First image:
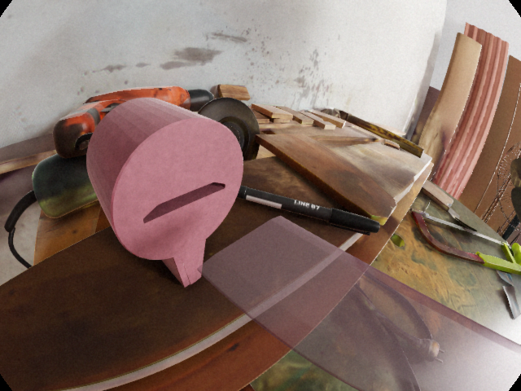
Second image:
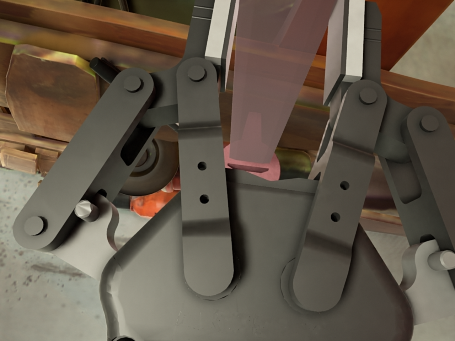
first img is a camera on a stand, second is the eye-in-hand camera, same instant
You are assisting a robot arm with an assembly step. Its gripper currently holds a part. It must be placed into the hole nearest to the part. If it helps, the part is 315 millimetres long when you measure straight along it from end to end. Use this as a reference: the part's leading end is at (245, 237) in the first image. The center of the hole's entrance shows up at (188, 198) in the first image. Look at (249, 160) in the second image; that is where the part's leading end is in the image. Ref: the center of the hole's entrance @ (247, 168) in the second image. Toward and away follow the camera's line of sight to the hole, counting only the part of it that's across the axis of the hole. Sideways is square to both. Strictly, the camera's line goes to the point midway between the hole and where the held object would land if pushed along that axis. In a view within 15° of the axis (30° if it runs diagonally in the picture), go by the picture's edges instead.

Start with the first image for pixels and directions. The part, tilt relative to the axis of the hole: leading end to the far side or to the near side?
far side

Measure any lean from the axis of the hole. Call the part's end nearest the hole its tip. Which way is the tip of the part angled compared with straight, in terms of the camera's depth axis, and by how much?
Away from the camera, 5°

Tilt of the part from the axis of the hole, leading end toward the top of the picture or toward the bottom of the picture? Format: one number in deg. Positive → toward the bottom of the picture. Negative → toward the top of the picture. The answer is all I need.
2

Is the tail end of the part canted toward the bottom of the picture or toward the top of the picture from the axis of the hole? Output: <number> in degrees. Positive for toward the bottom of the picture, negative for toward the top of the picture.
-2

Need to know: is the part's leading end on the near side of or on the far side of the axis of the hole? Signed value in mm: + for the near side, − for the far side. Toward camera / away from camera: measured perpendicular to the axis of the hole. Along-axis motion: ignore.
2.8
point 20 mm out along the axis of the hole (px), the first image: (222, 228)
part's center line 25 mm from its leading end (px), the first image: (317, 285)
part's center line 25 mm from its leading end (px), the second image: (251, 152)
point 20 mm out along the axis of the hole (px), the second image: (249, 160)
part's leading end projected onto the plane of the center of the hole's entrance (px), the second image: (247, 172)
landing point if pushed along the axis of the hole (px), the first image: (187, 190)

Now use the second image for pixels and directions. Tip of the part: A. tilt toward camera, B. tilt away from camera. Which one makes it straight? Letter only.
A

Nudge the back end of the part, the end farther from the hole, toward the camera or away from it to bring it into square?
Away from it
